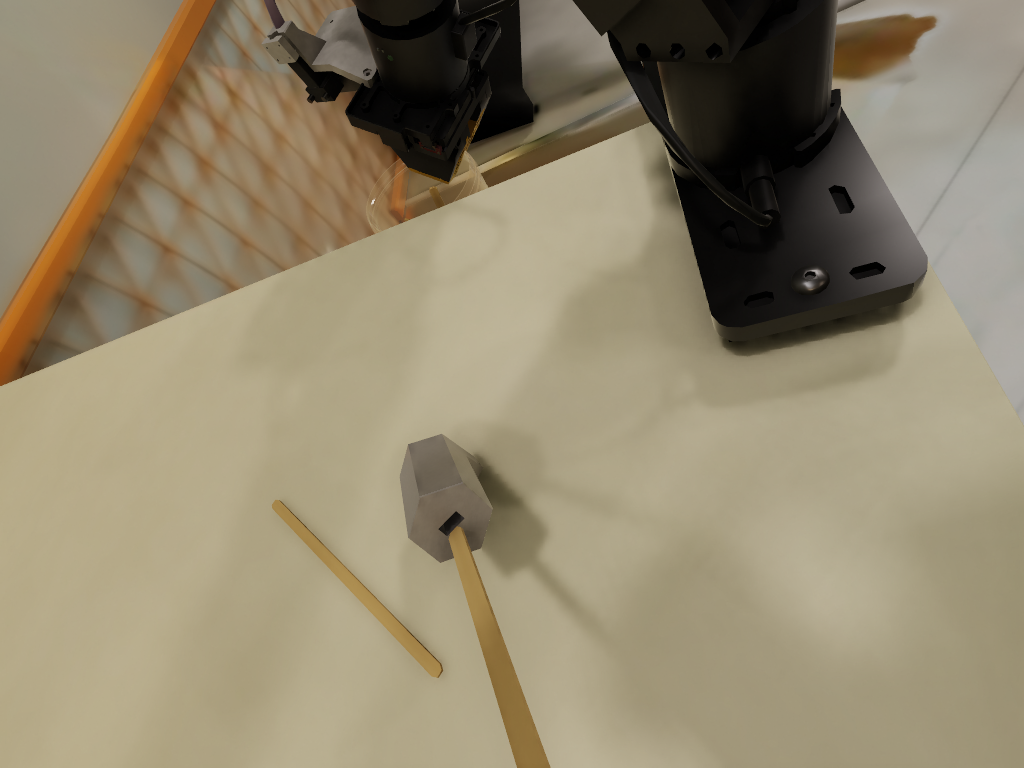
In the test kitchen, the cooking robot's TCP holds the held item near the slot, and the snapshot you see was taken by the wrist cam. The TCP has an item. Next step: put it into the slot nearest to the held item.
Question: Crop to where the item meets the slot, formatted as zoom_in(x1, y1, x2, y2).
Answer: zoom_in(390, 480, 500, 590)
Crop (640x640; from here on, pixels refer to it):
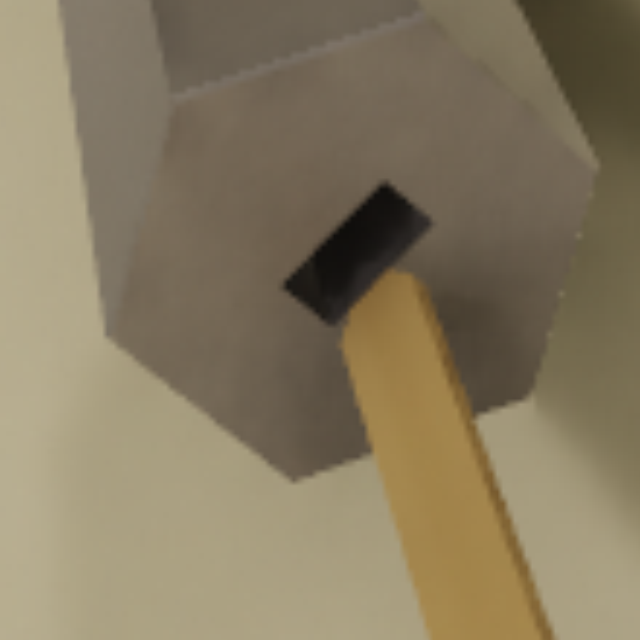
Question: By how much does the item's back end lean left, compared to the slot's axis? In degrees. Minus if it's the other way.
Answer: 0
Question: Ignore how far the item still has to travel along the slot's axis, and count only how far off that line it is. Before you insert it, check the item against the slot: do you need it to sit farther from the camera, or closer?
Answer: Closer
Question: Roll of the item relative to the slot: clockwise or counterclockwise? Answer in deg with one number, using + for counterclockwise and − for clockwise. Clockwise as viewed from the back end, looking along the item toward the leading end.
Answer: 0
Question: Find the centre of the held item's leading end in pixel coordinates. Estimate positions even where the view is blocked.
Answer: [377, 296]
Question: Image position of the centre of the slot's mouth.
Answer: [358, 254]
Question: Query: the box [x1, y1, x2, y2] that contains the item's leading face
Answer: [339, 259, 414, 333]
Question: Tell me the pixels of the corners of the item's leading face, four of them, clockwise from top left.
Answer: [398, 259], [414, 272], [356, 333], [339, 320]
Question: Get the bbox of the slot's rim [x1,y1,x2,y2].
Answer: [280, 180, 434, 327]
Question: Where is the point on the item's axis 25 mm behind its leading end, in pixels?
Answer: [456, 535]
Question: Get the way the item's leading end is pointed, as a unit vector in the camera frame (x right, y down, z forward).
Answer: [-0.26, -0.20, 0.94]
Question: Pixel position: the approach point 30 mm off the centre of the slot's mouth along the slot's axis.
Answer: [450, 544]
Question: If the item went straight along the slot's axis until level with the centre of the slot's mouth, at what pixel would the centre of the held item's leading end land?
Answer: [373, 284]
